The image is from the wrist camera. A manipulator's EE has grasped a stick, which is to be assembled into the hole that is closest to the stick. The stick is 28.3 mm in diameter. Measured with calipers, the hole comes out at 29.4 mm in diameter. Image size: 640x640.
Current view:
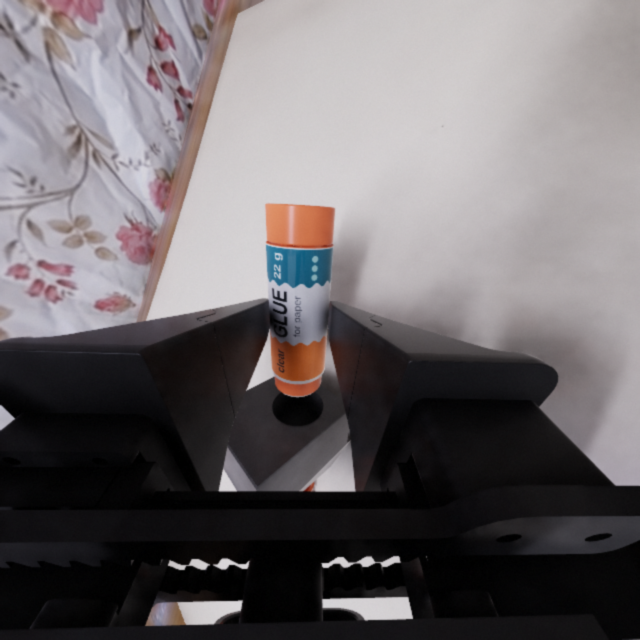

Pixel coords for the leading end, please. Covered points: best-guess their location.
(298, 383)

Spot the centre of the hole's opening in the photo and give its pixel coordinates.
(298, 404)

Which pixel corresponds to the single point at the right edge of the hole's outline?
(323, 404)

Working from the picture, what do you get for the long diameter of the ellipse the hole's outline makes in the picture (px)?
51 px

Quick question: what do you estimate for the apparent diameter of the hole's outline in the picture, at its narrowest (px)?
39 px

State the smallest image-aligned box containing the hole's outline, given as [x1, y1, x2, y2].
[272, 387, 323, 426]

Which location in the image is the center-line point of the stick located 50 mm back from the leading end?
(299, 299)

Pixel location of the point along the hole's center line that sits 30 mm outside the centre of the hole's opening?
(299, 362)

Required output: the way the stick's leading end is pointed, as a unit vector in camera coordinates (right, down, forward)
[-0.05, 0.90, 0.43]

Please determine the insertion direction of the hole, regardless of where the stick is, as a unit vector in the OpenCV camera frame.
[-0.06, 0.91, 0.42]

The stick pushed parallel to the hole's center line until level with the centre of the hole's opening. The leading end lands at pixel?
(297, 402)

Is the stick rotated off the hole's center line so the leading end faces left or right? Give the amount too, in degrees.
0 deg

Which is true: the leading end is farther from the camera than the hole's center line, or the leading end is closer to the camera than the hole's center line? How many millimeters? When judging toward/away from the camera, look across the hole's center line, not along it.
farther, 2 mm
